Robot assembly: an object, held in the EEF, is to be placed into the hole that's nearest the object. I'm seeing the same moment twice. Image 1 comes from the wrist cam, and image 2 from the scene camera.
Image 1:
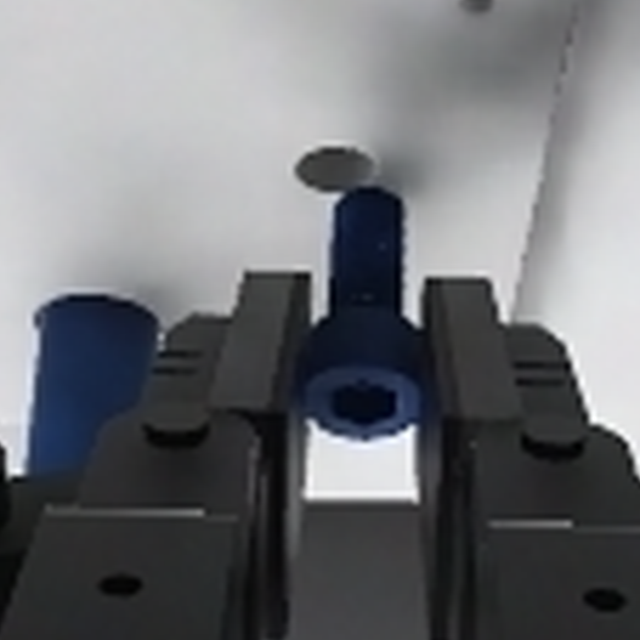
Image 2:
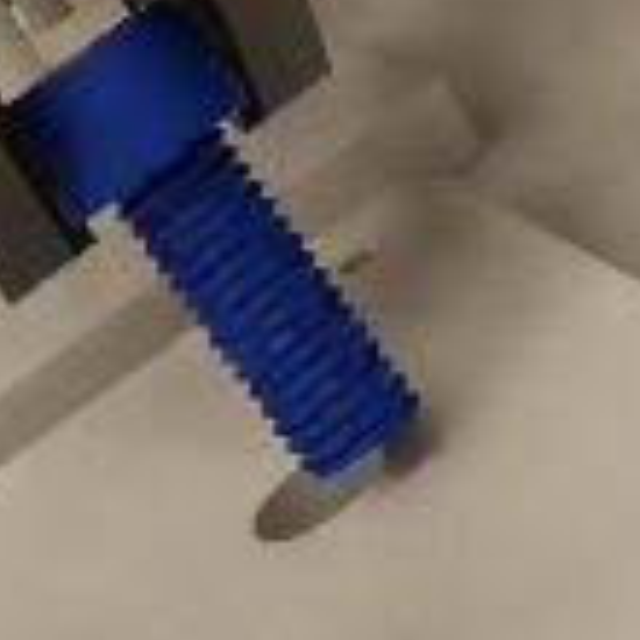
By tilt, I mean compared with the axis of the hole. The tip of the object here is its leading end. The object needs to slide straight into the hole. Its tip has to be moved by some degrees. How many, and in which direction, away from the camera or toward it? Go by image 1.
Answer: 12.9 degrees, toward the camera.
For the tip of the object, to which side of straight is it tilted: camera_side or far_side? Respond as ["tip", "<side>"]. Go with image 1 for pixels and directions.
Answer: ["tip", "far_side"]
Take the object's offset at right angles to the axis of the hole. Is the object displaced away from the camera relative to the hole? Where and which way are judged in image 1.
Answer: Yes
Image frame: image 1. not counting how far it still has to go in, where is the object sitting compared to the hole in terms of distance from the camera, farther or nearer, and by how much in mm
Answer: farther, 4.1 mm
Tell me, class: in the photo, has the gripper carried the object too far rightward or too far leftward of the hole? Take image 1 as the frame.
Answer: It has carried it too far rightward.
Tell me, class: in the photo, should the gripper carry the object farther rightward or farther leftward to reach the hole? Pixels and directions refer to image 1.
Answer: It should carry it farther leftward.
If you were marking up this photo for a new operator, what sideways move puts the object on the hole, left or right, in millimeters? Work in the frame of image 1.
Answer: Left, 3.8 mm
